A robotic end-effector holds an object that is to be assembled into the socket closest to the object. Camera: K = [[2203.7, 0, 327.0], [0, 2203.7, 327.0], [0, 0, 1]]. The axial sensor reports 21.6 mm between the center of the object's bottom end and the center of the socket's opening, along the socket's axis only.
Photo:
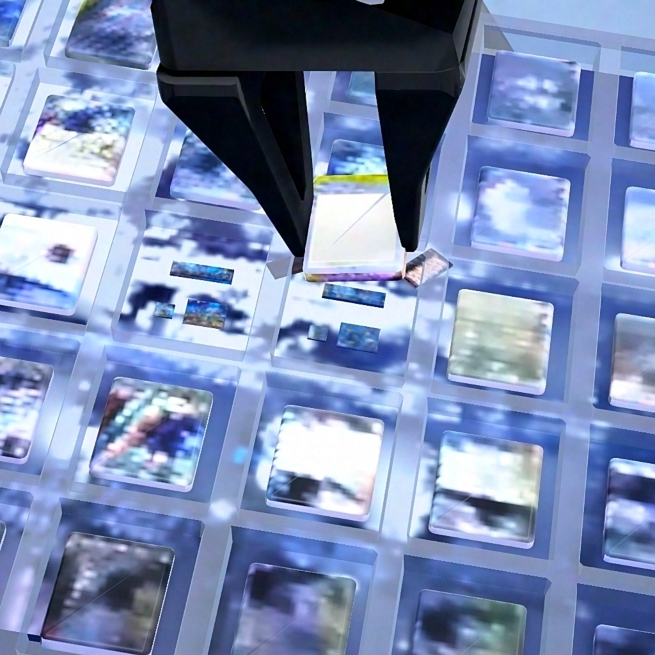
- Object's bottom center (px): [359, 233]
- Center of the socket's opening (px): [349, 303]
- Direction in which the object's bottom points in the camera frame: [0.15, 0.57, 0.81]
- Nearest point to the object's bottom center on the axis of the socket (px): [357, 246]
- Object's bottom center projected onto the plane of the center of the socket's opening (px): [352, 290]

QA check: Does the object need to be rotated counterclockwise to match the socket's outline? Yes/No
No

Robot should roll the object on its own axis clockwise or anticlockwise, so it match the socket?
clockwise

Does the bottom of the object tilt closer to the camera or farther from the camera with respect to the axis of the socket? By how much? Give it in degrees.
9 deg farther

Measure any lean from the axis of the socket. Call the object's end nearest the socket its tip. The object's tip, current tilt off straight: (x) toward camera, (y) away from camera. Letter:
y

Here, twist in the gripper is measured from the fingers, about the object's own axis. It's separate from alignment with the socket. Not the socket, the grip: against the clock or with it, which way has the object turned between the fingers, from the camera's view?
against

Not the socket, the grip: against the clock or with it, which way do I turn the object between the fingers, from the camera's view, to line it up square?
with

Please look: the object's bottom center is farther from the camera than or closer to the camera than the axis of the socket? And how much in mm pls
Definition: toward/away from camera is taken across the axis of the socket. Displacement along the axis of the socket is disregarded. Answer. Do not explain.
5 mm farther

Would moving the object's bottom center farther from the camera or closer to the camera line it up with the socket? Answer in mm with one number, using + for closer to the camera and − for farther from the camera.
5

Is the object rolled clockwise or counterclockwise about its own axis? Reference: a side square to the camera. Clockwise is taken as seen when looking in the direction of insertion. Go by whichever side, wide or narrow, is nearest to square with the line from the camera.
Clockwise

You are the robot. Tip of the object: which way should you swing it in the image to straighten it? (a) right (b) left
b

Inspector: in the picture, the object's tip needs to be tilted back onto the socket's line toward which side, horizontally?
Left
